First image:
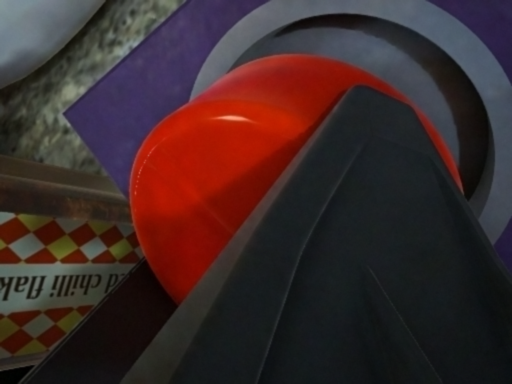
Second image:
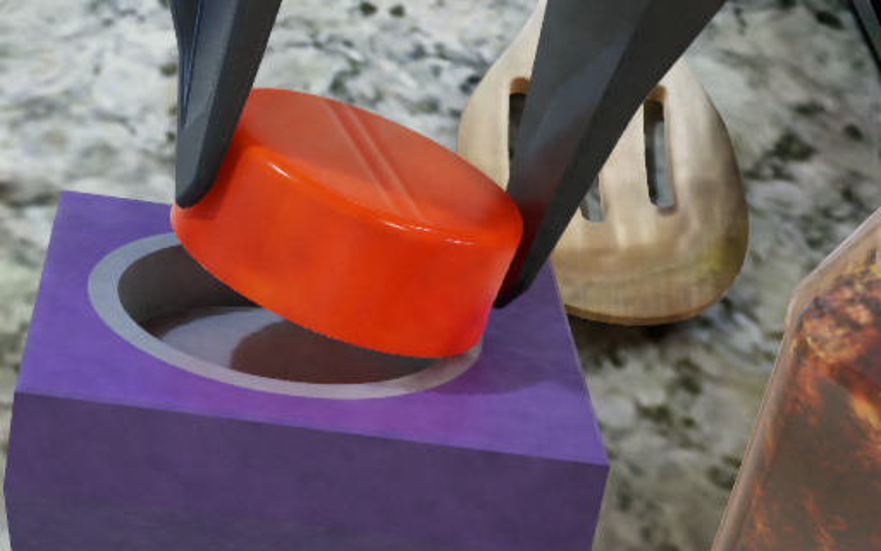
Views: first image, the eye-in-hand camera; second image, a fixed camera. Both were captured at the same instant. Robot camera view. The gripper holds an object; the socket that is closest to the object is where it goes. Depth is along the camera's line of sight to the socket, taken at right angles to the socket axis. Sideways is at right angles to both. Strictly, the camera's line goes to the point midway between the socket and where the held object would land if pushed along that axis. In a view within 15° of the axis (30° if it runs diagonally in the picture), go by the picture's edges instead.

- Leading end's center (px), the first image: (310, 197)
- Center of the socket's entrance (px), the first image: (336, 165)
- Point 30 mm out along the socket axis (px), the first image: (299, 234)
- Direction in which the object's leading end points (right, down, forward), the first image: [0.47, -0.50, 0.73]
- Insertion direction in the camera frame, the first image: [0.32, -0.39, 0.86]
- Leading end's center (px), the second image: (327, 272)
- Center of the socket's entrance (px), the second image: (287, 307)
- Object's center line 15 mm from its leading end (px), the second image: (359, 195)
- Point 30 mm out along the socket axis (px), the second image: (314, 143)
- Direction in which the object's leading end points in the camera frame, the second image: [-0.38, 0.87, 0.32]
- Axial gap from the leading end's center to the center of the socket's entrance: 0.0066 m
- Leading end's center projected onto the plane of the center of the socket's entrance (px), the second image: (321, 308)
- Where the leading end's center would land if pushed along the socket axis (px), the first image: (317, 184)

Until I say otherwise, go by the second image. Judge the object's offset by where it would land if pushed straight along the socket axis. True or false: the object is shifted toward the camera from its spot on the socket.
False

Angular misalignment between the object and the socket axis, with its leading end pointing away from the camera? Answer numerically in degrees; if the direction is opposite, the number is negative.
-2

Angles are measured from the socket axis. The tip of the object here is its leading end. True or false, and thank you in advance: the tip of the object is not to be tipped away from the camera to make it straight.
False
